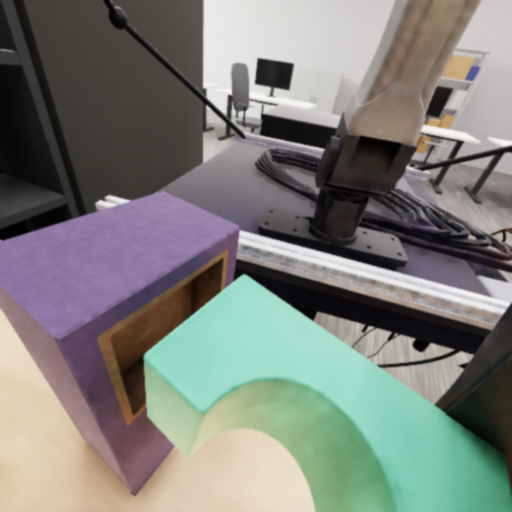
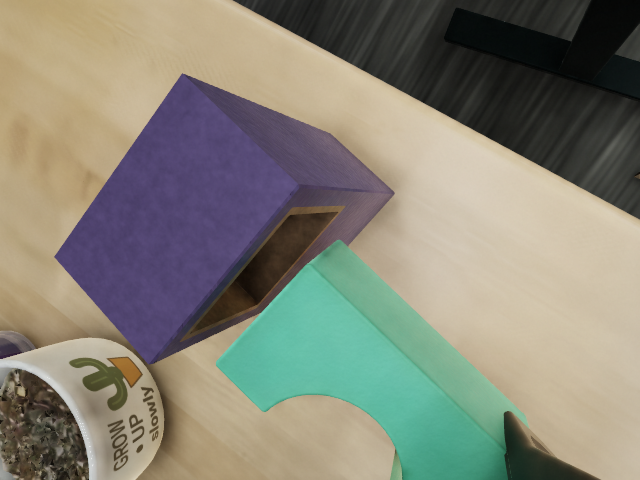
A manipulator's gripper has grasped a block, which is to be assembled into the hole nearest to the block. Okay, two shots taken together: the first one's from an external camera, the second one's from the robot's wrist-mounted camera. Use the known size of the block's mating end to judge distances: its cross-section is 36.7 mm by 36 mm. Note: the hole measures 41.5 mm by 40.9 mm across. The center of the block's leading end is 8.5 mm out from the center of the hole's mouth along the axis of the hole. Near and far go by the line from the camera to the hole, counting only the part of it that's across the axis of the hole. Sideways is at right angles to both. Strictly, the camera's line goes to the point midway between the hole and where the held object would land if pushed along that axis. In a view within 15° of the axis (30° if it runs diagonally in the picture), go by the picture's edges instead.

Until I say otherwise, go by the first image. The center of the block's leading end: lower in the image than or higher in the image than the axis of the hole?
Higher
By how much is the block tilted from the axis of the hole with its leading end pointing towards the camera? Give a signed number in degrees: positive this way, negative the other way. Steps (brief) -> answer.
If it were straight, the block would be seen about 67° from end-on
It's seen about 73° from end-on
Its rear end leans 73 - 67 = 6° farther from the camera, so its leading end points closer to the camera
So: 6
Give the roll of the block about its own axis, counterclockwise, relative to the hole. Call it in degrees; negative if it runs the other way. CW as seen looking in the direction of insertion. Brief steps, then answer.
Across its leading end, its midline runs from [143, 390] to [233, 307]
Matched to the hole, that would run from [143, 390] to [233, 308]
So it's rolled about 1° counterclockwise
So: 1
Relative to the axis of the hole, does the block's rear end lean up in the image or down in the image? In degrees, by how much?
Down, 5°
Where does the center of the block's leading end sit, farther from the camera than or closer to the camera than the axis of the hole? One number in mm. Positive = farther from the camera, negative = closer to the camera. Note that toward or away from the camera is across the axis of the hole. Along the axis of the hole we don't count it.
-5.1
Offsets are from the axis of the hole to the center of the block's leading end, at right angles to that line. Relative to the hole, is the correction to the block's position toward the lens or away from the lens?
Away from the lens
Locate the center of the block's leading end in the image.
[195, 342]
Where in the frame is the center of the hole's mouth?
[180, 333]
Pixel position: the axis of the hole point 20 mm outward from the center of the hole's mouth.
[228, 368]
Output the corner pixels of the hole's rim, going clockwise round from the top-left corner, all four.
[109, 337], [223, 257], [216, 331], [133, 416]
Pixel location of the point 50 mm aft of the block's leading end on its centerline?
[344, 470]
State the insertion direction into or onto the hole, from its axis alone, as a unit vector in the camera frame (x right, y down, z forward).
[-0.83, -0.41, 0.36]
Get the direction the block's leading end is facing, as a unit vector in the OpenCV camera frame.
[-0.80, -0.52, 0.30]
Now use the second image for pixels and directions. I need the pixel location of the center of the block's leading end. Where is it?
[281, 295]
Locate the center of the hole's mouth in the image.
[271, 267]
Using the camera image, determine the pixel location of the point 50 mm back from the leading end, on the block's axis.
[415, 426]
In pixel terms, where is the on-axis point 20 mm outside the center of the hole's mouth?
[320, 317]
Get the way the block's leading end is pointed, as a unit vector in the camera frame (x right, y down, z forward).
[-0.72, -0.69, 0.06]
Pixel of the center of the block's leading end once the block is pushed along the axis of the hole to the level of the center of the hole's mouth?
[260, 273]
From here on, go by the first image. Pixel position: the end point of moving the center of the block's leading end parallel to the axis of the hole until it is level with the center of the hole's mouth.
[175, 327]
